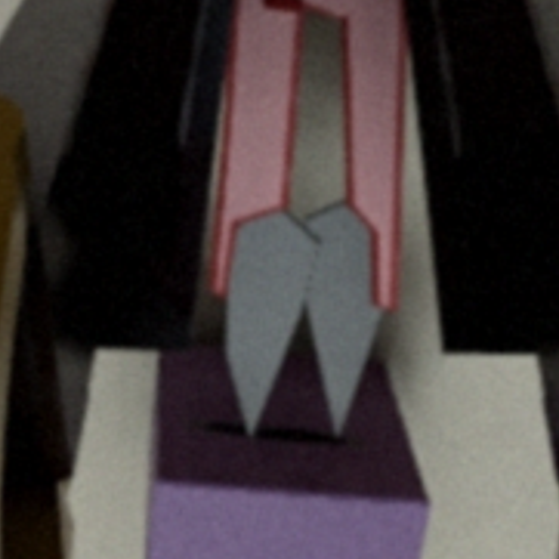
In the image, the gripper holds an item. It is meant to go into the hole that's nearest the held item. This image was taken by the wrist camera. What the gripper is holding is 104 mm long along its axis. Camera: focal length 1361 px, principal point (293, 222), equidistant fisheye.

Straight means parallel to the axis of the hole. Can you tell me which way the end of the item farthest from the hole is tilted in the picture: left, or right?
Left

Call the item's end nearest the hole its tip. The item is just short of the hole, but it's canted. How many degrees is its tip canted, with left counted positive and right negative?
-4°

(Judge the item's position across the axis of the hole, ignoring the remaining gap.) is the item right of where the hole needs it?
yes

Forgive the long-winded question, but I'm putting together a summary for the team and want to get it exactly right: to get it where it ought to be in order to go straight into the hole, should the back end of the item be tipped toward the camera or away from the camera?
Away

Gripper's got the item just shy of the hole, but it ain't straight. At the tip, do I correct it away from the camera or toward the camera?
Toward

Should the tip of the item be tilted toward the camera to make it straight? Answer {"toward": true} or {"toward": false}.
{"toward": true}

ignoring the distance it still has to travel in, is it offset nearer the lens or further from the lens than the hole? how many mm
nearer the lens, 9.1 mm

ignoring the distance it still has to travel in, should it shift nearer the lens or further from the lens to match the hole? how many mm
further from the lens, 9.1 mm

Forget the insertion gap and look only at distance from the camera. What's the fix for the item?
Move it away from the camera.
